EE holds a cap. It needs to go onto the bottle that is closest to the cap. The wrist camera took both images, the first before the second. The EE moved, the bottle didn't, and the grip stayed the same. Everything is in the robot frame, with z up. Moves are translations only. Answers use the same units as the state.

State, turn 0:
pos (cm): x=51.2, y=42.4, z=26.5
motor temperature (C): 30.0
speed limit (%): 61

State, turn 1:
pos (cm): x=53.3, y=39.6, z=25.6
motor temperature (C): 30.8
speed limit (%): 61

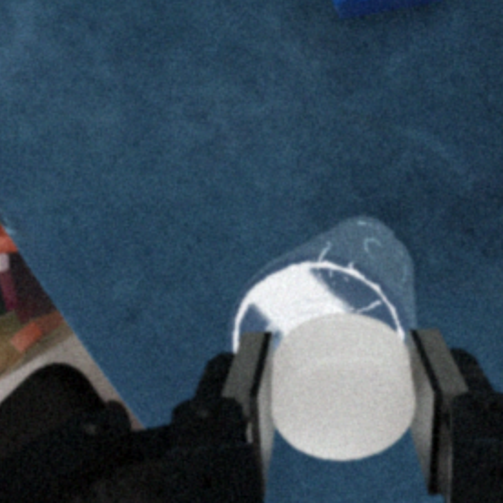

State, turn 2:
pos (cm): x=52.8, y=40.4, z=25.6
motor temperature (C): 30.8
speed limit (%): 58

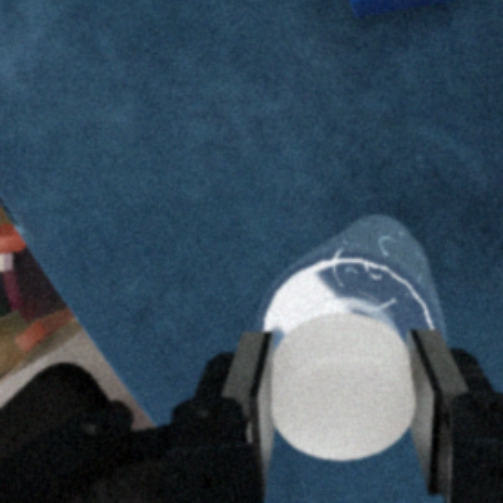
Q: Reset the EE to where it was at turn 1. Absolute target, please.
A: x=53.3, y=39.6, z=25.6
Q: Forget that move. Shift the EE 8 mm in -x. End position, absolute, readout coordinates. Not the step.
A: x=52.0, y=40.4, z=25.6
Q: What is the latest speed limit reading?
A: 58%
